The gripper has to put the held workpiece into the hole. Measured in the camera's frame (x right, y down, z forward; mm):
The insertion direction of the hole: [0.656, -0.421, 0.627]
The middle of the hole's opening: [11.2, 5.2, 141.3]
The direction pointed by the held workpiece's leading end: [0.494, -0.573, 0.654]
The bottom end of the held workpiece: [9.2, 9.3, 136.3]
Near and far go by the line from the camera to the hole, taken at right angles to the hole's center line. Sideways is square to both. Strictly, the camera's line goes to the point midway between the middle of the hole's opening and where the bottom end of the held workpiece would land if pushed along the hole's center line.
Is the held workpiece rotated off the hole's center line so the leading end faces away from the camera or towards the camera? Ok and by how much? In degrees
2° away

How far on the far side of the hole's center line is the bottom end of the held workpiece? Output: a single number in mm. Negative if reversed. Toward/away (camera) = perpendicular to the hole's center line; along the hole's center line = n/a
-1.2

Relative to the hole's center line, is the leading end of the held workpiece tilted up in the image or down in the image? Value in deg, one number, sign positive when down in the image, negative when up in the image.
-13
